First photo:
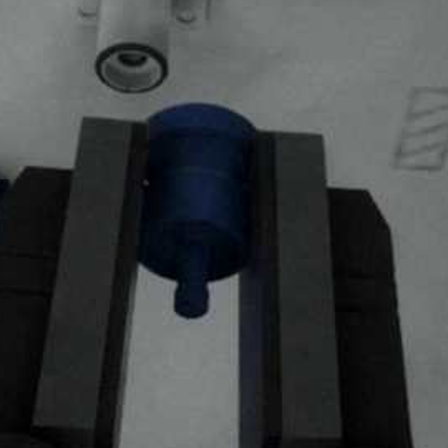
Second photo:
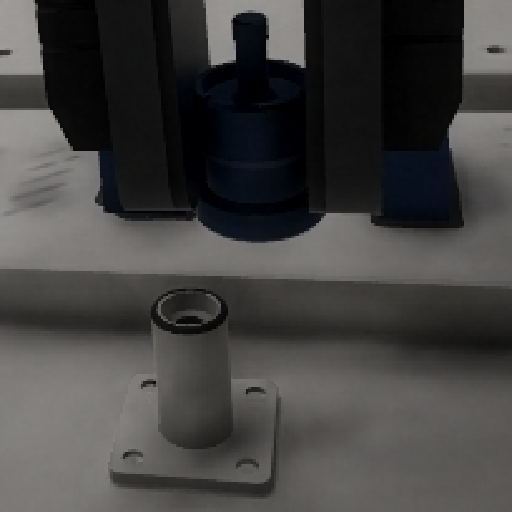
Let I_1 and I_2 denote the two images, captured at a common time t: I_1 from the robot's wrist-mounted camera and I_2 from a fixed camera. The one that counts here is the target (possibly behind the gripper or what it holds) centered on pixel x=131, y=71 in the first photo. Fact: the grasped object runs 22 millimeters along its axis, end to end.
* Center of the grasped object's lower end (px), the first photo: (199, 140)
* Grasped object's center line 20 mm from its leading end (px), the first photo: (191, 297)
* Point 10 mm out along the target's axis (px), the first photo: (126, 138)
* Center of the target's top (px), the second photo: (188, 307)
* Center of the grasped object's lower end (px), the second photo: (260, 209)
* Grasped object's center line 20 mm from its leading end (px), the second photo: (250, 31)
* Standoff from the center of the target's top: 11.2 mm
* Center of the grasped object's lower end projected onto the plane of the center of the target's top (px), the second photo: (263, 301)
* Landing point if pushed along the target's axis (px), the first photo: (201, 64)
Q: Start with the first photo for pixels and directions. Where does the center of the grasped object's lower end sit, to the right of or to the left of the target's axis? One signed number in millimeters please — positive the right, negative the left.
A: +7.9
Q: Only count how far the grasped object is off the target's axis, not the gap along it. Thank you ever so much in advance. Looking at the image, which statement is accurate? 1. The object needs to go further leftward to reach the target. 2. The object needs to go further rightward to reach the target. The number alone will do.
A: 1
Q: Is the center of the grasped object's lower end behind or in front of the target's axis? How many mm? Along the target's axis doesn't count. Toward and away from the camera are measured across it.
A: In front, 1.7 mm
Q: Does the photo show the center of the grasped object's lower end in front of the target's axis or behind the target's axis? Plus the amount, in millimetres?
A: In front, 1.7 mm
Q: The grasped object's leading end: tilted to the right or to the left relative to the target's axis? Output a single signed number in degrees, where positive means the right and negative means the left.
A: +1
